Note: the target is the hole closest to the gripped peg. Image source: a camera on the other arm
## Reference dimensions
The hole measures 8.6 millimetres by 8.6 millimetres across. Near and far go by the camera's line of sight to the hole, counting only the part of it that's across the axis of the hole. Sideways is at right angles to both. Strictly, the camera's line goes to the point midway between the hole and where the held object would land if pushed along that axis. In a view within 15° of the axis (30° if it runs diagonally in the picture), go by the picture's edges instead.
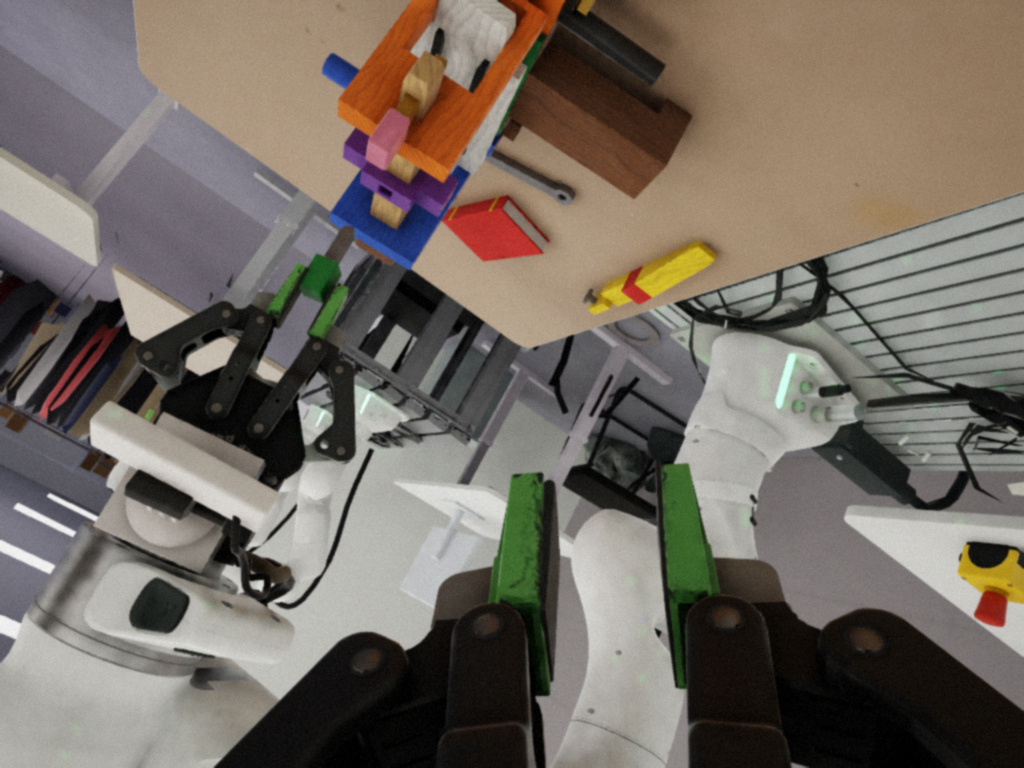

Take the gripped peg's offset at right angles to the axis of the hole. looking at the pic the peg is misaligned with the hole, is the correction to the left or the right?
to the right
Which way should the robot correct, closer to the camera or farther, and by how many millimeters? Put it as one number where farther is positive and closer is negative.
-4 mm
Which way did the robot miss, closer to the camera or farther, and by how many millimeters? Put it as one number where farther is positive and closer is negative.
+4 mm
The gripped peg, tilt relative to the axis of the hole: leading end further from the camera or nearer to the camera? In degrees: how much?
Further, 4°
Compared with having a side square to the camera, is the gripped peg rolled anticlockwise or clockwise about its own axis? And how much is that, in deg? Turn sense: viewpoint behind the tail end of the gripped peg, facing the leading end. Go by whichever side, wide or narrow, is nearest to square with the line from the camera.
Can't tell exactly from this view: somewhere between 3° clockwise and 32° anticlockwise. A closer look or another angle would help.
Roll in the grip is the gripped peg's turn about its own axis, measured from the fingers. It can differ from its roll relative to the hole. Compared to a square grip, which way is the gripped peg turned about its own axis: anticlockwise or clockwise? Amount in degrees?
Unclear from this view: probably between 3° anticlockwise and 39° anticlockwise. I'd look again from closer, or from another side.
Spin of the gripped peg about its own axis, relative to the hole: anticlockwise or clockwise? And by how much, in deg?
Can't tell exactly from this view: probably between 13° clockwise and 23° anticlockwise. I'd look again from closer, or from another side.
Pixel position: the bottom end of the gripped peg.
(351, 228)
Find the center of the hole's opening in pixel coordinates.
(385, 191)
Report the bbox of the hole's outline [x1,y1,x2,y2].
[378, 184, 392, 199]
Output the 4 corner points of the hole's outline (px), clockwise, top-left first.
(379, 184), (392, 192), (390, 199), (378, 191)
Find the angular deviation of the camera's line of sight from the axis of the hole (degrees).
65°
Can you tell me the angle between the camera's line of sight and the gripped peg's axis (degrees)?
65°
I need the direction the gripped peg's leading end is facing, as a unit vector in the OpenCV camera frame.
[0.39, -0.85, 0.35]
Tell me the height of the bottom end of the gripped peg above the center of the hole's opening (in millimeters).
32 mm
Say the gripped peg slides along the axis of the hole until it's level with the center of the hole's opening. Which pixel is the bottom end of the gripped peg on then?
(377, 189)
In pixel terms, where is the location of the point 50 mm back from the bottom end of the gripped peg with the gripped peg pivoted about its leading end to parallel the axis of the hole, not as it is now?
(308, 291)
